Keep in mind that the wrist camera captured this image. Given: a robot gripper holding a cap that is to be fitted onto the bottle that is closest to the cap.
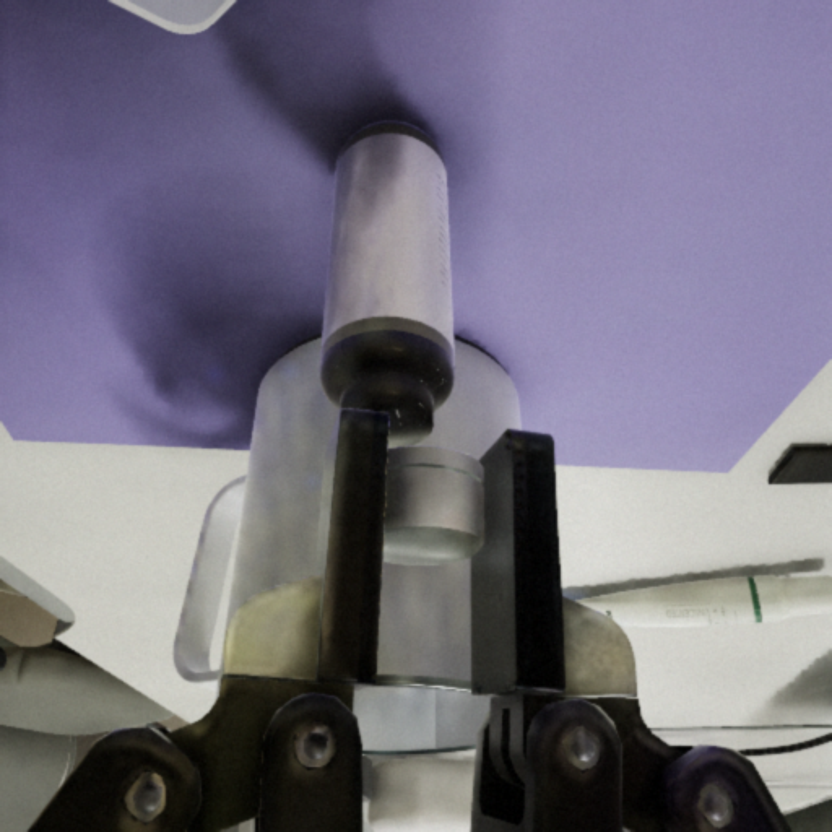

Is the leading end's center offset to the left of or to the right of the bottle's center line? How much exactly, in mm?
right, 6 mm
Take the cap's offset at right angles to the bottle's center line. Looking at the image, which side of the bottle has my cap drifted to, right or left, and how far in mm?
Right, 6 mm
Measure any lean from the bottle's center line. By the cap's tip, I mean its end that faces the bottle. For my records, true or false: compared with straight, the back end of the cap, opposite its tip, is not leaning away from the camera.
False
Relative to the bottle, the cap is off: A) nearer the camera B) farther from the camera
B
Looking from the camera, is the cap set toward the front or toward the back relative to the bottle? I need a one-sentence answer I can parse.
It is set toward the back.
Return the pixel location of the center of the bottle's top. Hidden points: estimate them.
(386, 425)
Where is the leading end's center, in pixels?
(420, 471)
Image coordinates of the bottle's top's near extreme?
(385, 398)
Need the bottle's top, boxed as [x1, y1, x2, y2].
[339, 398, 433, 449]
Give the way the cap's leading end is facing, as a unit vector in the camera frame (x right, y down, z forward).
[0.01, -0.89, 0.46]
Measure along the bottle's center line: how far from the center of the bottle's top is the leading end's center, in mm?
7 mm
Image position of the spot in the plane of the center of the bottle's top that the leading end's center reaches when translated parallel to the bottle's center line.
(420, 436)
